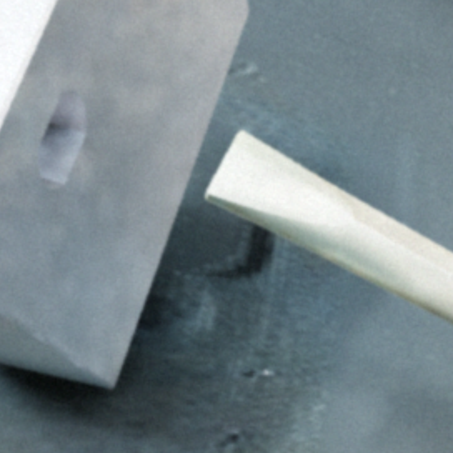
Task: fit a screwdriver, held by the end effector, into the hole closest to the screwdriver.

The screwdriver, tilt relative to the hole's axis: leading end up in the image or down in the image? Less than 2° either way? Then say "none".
Up

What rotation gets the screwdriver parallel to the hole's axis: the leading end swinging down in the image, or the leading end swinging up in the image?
Down

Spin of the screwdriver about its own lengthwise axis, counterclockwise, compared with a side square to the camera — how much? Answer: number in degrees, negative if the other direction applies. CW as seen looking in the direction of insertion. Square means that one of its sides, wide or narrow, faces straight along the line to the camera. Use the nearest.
-22

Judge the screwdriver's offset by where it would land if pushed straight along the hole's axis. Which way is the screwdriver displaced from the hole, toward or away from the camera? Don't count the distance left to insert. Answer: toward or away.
toward

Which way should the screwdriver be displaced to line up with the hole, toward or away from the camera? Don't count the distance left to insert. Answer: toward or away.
away

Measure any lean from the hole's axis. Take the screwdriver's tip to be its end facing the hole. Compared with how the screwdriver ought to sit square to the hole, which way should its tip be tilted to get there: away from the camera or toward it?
Away from the camera

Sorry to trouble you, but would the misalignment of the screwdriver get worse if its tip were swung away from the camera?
No
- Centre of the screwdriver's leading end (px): [221, 163]
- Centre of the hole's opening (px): [63, 140]
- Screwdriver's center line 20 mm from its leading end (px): [339, 227]
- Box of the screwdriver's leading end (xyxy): [202, 127, 240, 200]
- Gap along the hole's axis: 23.4 mm
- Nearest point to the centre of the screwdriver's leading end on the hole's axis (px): [220, 187]
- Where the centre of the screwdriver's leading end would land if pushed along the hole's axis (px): [59, 114]
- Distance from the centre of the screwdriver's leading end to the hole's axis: 4.6 mm
